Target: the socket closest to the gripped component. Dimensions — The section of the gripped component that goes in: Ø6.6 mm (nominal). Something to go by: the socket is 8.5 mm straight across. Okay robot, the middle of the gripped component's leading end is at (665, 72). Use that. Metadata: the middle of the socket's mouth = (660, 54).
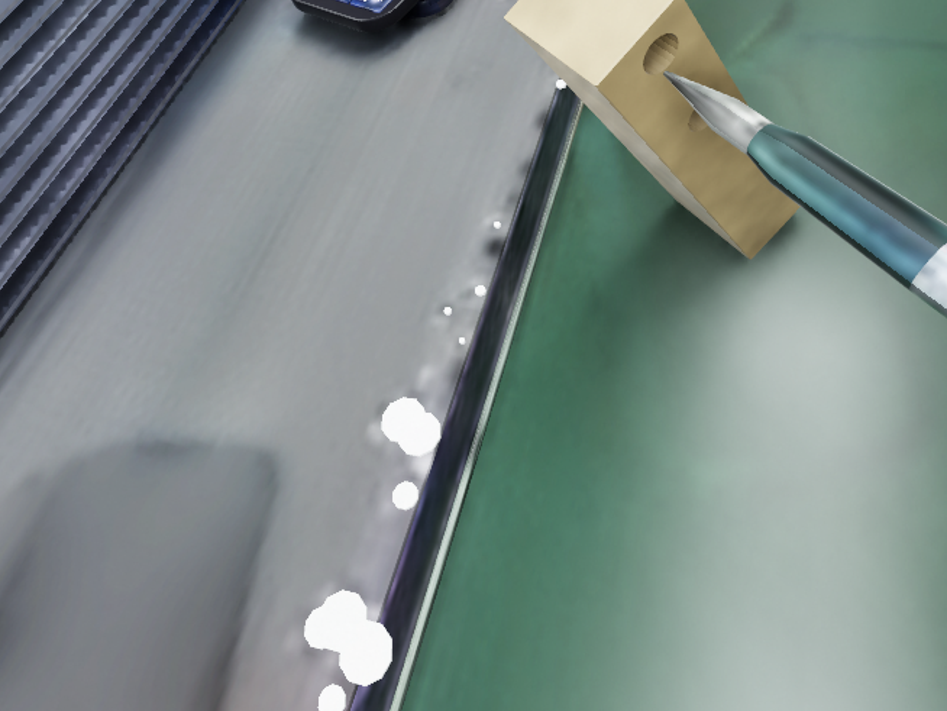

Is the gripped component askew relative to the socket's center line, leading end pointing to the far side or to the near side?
near side
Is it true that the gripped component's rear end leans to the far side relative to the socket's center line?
yes
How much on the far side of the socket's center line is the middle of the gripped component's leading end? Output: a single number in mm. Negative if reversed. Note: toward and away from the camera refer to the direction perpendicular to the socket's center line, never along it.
1.7
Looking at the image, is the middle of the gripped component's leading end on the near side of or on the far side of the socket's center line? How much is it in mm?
1.7 mm to the far side
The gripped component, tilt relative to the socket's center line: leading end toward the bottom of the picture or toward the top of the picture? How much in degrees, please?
1° up
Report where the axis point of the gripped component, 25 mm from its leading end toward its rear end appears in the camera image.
(772, 148)
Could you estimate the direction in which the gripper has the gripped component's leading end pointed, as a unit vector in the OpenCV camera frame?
[-0.56, -0.58, 0.60]
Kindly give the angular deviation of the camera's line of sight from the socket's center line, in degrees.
54
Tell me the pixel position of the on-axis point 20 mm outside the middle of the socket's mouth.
(743, 107)
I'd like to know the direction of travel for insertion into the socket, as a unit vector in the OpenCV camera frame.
[-0.52, -0.54, 0.66]
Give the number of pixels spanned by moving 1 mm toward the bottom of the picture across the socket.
5.6
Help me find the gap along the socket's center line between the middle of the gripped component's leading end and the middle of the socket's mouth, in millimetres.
1.9
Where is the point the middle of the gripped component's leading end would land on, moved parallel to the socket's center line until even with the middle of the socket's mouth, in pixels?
(658, 67)
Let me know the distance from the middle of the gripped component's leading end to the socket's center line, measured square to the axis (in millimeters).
2.9
